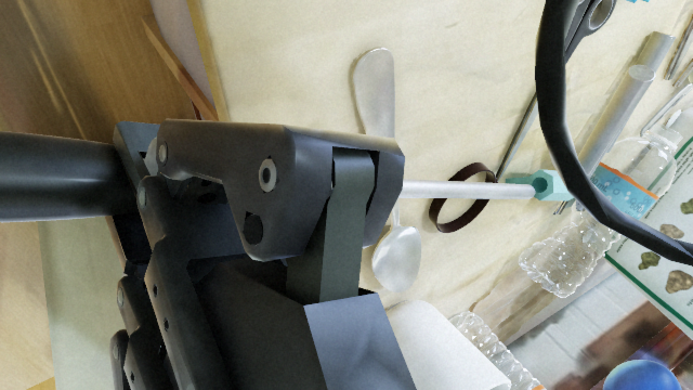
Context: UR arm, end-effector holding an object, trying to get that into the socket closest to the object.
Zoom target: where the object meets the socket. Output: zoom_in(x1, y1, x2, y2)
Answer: zoom_in(470, 130, 580, 240)
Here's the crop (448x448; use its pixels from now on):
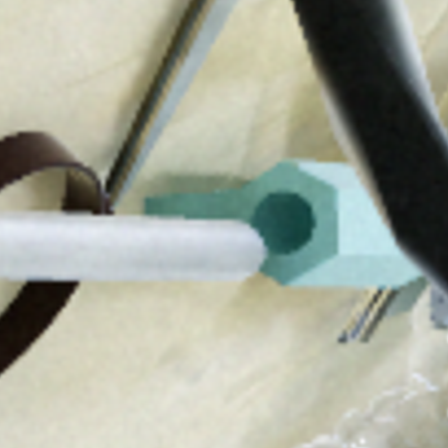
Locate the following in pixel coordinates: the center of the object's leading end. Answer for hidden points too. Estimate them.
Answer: (242, 251)
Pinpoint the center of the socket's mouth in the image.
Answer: (283, 222)
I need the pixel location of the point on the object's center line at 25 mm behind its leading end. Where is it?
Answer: (167, 249)
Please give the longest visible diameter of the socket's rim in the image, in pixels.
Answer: 65
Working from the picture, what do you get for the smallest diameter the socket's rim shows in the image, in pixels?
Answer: 62
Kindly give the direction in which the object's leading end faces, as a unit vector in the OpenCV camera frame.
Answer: [0.78, 0.01, 0.63]
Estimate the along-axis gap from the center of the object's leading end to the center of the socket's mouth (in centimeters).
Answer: 1.5
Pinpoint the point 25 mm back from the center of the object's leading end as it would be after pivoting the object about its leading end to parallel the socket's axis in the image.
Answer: (169, 249)
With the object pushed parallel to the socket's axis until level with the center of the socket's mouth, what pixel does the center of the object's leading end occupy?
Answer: (281, 252)
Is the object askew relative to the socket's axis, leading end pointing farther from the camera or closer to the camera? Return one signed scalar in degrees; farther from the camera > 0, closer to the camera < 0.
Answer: -1
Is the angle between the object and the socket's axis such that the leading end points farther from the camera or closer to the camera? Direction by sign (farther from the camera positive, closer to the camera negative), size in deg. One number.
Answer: -1
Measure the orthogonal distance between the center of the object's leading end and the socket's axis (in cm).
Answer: 0.6
